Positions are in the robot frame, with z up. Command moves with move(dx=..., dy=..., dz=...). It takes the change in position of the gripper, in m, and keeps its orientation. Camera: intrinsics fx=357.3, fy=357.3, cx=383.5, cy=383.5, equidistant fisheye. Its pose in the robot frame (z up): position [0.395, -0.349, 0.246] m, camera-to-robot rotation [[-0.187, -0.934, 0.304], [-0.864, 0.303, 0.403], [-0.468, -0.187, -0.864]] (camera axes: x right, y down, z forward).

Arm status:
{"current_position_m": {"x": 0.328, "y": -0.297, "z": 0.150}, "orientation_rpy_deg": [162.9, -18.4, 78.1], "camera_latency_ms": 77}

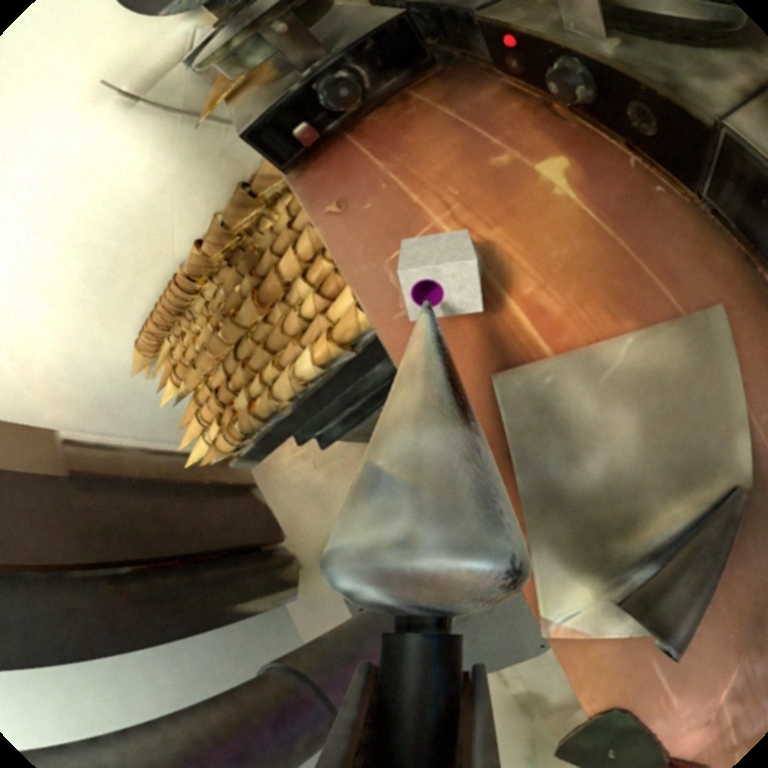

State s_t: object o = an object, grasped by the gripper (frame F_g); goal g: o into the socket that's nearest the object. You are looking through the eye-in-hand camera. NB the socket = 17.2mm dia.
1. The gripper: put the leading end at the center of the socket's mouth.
move(dx=0.010, dy=0.001, dz=-0.009)
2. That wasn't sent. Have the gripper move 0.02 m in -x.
move(dx=-0.020, dy=0.000, dz=0.000)
